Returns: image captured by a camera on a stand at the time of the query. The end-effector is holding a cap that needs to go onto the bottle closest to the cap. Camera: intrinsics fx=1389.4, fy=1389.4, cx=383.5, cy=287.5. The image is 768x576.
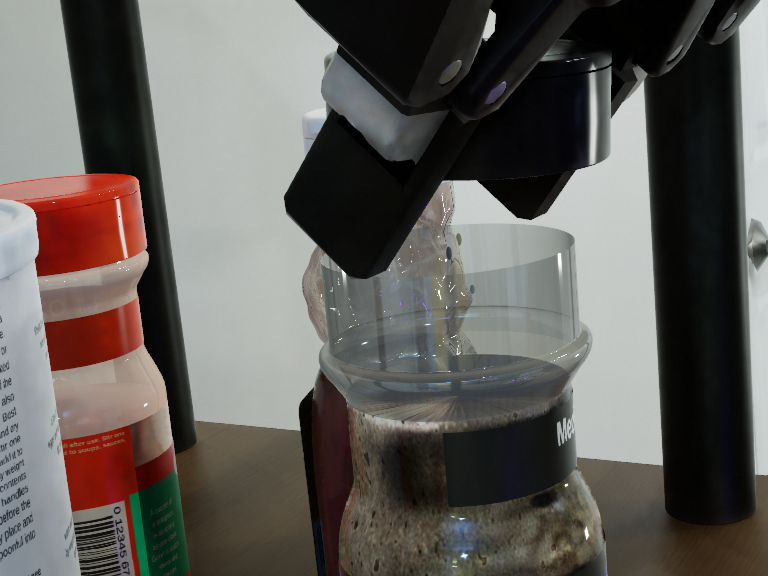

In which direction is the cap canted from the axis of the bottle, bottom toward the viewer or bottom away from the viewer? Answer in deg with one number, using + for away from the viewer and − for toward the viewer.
2.2
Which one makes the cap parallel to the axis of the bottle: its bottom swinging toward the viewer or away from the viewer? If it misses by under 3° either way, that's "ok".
ok
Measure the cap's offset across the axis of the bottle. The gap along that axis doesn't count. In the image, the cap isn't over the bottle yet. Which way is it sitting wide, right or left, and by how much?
Right, 5 mm
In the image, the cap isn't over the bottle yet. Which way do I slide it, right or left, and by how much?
Left, 5 mm
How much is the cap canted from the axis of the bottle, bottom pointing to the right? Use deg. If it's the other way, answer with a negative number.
-3.4
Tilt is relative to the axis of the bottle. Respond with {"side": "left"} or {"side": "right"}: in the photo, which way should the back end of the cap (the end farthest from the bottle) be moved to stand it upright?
{"side": "left"}
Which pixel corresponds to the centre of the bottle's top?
(453, 336)
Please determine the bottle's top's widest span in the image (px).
272 px
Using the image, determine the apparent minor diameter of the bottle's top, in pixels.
70 px
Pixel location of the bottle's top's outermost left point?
(317, 347)
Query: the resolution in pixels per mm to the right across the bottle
5.3
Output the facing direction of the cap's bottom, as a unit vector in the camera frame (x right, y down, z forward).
[0.03, 0.97, 0.26]
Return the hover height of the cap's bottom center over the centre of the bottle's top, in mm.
34 mm
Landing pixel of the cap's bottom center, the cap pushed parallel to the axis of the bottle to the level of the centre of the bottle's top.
(481, 334)
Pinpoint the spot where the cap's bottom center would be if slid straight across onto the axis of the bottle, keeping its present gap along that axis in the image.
(439, 157)
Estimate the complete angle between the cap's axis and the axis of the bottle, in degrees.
4.1°
